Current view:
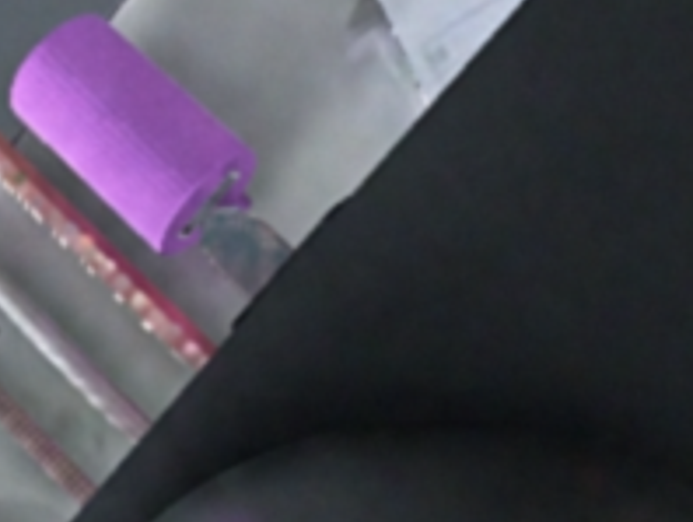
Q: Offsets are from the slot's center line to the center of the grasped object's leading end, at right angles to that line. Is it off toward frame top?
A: No

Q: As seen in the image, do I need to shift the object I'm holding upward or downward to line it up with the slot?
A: upward

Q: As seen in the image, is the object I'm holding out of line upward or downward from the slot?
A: downward
